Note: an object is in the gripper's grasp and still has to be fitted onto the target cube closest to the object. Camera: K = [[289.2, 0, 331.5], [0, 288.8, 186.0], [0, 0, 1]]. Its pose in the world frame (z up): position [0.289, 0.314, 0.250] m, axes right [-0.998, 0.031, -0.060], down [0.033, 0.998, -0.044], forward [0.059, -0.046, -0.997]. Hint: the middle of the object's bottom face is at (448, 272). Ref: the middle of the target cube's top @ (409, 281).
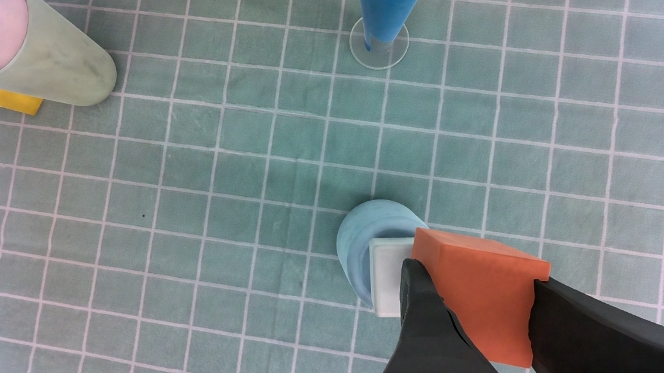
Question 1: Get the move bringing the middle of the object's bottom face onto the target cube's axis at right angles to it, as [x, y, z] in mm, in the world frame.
[15.6, 5.8, 0.0]
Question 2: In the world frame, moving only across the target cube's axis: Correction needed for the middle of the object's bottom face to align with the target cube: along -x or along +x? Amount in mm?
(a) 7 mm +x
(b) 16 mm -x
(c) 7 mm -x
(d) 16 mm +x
d
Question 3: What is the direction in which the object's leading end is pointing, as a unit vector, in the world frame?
[0.01, -0.07, -1.00]
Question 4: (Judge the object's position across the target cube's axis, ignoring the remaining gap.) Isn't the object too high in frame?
Yes
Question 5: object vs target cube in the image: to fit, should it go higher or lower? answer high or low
low
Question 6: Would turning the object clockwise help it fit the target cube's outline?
No.
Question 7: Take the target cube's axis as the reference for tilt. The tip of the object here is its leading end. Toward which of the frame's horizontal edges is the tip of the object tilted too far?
Toward the top edge
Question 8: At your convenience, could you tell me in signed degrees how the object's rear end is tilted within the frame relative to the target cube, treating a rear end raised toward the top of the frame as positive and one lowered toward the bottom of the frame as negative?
-4°
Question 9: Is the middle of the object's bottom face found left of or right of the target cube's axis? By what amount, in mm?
15 mm right
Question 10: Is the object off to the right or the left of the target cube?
It's off to the right.
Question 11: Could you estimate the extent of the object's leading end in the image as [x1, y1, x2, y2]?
[401, 226, 495, 318]
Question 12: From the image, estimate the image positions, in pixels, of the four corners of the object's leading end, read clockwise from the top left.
(415, 226), (495, 240), (480, 318), (401, 303)
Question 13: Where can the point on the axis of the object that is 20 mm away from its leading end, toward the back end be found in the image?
(467, 289)
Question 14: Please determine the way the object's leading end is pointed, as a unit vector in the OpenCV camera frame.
[0.05, -0.02, 1.00]
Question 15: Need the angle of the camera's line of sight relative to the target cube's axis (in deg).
19
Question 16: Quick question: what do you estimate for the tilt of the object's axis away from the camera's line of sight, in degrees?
25
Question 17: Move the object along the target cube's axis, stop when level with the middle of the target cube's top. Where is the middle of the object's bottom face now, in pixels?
(443, 268)
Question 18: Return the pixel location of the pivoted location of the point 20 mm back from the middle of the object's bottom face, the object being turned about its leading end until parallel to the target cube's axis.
(466, 285)
